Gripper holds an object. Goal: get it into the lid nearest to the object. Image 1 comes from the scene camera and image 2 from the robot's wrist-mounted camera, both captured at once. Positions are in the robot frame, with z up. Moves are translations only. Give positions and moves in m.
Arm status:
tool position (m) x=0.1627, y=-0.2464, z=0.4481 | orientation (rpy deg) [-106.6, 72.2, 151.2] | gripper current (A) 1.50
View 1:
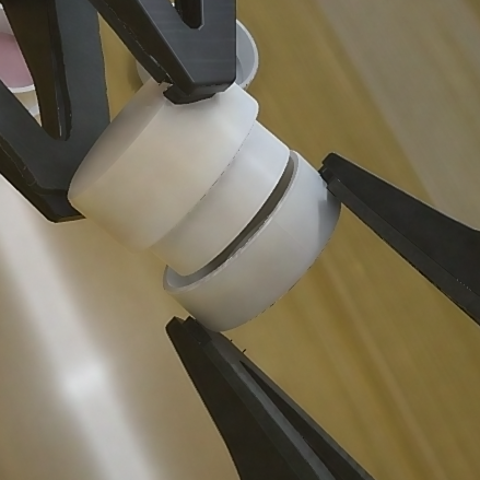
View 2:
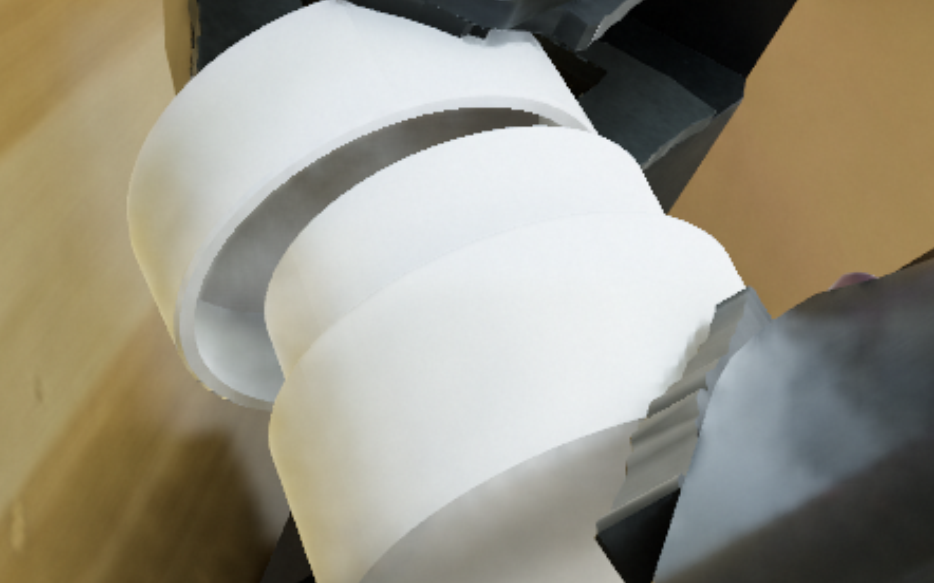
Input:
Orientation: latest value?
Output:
[-106.6, 72.2, 151.2]

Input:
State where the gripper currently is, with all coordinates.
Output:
x=0.1627, y=-0.2464, z=0.4481
